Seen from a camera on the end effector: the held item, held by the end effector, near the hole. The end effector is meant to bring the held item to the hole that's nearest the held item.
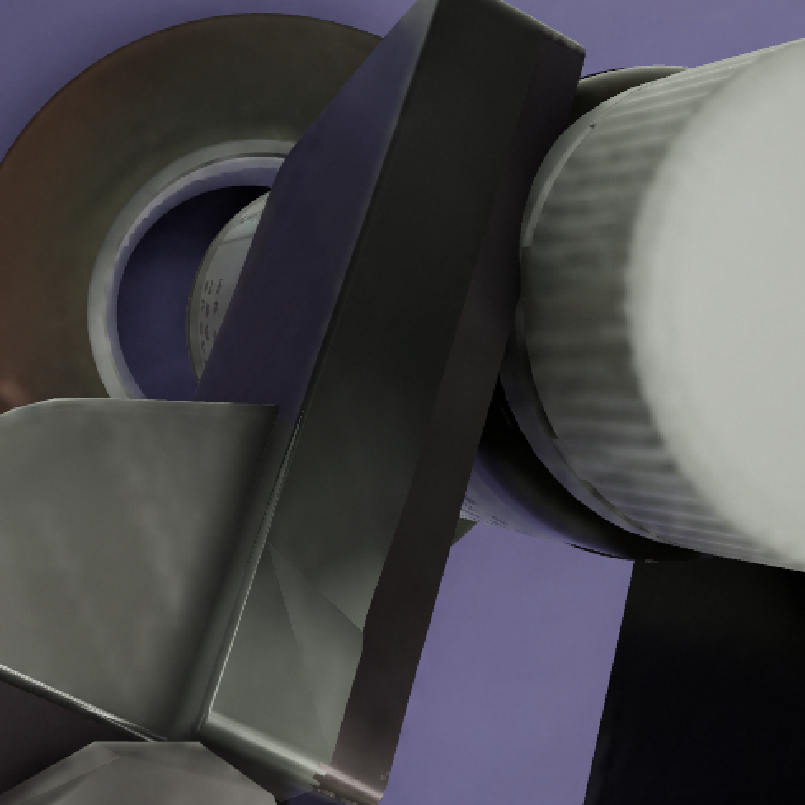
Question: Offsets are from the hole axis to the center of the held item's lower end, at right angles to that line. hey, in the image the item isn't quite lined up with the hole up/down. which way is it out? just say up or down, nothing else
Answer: down
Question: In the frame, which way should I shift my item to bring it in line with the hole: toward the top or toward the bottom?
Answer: top
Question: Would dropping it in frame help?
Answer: No
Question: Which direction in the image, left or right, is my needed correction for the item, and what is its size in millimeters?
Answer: Left, 4.5 mm
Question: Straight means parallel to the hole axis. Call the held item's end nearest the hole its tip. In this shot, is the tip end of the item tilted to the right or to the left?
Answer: It's tilted to the left.
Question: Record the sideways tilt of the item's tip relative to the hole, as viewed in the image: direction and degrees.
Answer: Left, 10°
